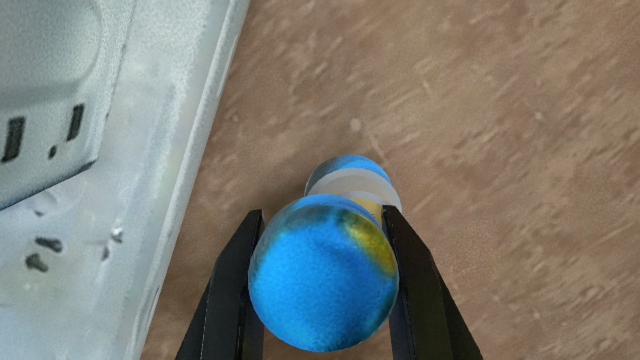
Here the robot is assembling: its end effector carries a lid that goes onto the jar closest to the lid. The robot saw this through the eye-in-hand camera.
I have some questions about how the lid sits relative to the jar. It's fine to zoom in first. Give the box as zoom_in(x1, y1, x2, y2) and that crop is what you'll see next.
zoom_in(200, 110, 450, 360)
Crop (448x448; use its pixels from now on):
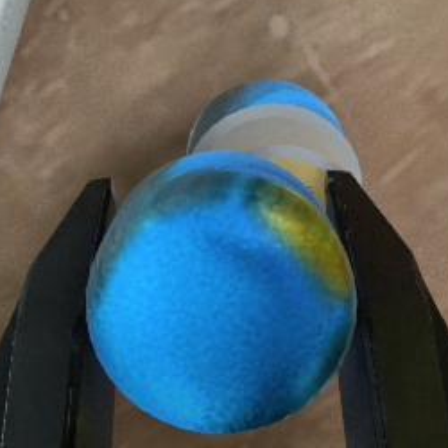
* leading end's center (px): (221, 263)
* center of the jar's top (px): (279, 227)
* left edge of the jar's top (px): (193, 235)
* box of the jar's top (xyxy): [194, 145, 364, 304]
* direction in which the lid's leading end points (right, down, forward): [0.01, -0.14, 0.99]
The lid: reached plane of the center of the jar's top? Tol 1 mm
no
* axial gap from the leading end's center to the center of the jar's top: 11.7 mm
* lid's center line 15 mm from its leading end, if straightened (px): (221, 316)
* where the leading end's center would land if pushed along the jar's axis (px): (220, 231)
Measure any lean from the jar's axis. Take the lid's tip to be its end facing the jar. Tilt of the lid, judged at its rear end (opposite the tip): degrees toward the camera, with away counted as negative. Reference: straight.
7.0°
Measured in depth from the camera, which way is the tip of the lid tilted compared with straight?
Away from the camera
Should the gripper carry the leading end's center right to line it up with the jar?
yes
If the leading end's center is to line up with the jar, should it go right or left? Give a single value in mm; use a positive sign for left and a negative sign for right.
-9.2
